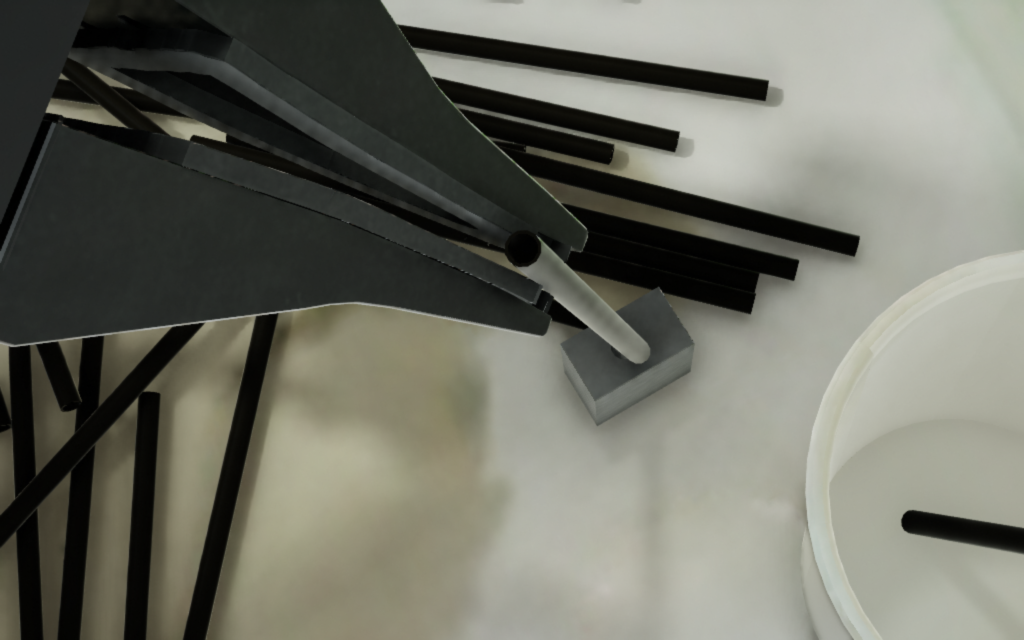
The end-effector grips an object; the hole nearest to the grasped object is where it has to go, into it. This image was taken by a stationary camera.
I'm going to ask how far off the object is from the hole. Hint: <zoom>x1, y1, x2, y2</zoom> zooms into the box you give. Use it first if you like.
<zoom>570, 280, 700, 410</zoom>
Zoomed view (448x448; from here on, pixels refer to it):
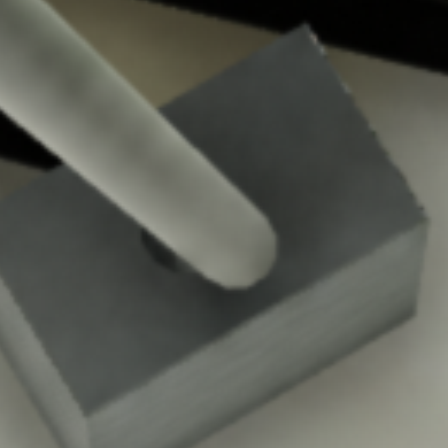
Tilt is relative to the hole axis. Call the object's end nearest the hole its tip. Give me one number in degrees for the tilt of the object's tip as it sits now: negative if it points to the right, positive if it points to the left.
-7°
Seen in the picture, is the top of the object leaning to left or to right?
left
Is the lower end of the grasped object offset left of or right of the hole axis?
Right
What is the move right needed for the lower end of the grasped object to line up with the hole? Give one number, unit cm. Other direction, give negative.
-0.24
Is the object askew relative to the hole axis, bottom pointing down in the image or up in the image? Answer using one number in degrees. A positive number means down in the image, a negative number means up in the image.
-8
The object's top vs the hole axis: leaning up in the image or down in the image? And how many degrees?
8° down
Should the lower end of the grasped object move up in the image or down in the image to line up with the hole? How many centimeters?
0.16 cm up
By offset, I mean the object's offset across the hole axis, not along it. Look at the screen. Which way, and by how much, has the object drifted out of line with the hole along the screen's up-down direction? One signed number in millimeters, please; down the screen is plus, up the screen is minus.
+1.6 mm
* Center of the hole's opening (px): (187, 228)
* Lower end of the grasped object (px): (236, 247)
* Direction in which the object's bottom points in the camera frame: [0.18, 0.12, 0.98]
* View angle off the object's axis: 9°
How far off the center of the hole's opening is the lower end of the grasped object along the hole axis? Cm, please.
Hard to tell when looking along the axis: about 0.00 to 0.80 cm. A side view would settle it.
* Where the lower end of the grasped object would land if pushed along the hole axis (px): (235, 258)
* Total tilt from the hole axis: 10°
